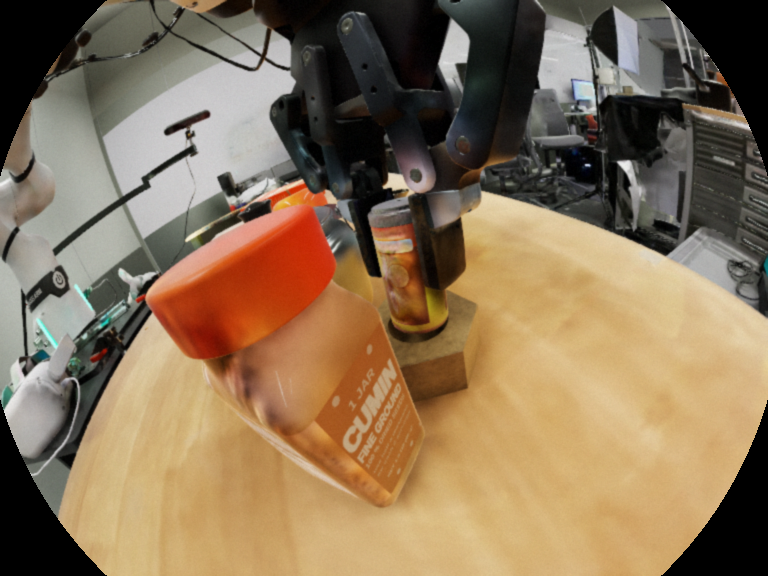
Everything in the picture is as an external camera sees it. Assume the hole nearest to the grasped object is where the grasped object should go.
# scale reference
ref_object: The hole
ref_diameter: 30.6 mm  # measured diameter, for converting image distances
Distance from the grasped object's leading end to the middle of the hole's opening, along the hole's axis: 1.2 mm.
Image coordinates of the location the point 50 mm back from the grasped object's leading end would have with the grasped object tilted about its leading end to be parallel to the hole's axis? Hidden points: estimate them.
[393, 221]
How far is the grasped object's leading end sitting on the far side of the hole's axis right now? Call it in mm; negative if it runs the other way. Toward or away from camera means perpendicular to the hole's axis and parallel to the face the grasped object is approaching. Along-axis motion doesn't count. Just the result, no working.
-0.4
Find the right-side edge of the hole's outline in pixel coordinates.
[448, 311]
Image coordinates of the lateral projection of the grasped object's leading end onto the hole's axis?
[417, 318]
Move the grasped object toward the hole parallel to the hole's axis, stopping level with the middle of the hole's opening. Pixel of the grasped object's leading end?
[421, 320]
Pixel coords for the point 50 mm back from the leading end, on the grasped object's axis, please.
[398, 216]
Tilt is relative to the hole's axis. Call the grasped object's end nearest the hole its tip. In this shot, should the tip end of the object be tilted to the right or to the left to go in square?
It should be tilted to the right.
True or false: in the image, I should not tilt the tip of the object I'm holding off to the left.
True
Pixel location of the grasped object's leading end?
[420, 318]
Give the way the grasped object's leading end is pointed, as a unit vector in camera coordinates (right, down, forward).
[0.23, 0.87, 0.43]
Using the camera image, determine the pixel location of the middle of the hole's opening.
[417, 320]
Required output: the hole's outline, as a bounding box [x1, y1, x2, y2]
[387, 301, 448, 342]
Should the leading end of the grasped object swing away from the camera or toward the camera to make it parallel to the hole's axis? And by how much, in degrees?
Away, 6.0°
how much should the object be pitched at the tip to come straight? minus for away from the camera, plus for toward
-6.0°
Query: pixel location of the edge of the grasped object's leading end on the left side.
[392, 324]
